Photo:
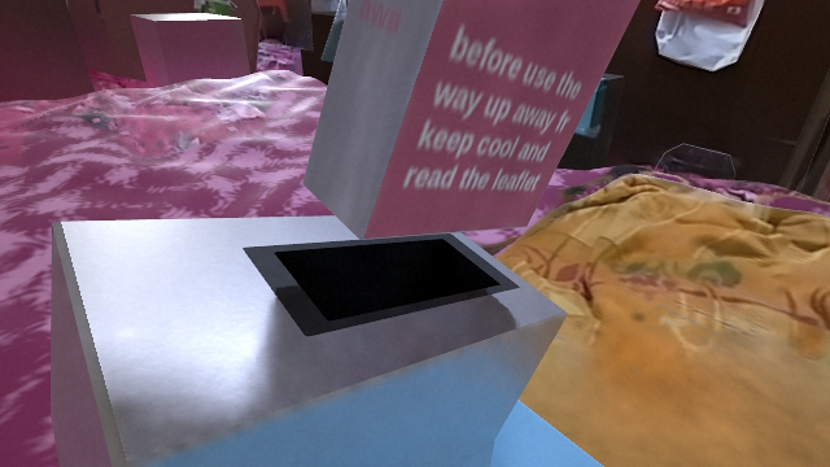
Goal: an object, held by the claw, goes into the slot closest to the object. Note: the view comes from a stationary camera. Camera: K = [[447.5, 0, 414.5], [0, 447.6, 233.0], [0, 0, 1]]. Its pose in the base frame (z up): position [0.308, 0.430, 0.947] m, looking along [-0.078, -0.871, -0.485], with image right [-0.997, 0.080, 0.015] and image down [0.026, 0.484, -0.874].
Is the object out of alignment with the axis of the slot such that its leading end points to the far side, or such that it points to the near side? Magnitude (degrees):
1 degree to the far side
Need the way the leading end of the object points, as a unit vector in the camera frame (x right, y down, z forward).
[-0.33, 0.85, 0.40]
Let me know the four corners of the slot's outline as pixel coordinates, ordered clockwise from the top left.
(273, 252), (443, 238), (501, 284), (328, 321)
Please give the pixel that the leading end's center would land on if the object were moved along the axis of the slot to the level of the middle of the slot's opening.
(401, 277)
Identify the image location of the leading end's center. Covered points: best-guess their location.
(427, 208)
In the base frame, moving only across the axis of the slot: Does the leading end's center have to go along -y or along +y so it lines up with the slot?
-y
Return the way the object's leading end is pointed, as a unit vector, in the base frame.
[0.32, 0.04, -0.95]
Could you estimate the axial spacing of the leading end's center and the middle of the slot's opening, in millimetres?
16.8
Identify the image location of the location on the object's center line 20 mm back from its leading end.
(465, 112)
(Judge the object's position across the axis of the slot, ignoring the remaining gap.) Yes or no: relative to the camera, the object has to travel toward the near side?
No
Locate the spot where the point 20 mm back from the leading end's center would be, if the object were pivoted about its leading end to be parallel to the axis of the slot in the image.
(464, 112)
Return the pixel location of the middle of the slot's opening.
(399, 270)
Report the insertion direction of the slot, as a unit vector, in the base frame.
[0.32, 0.05, -0.95]
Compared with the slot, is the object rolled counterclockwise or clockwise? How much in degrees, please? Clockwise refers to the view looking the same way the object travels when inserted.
0 degrees
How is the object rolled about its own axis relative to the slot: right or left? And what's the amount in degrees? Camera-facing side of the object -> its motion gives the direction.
0 degrees
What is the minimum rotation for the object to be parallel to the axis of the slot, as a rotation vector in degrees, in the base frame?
[1, 0, 0]
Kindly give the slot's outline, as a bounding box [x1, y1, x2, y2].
[273, 238, 501, 321]
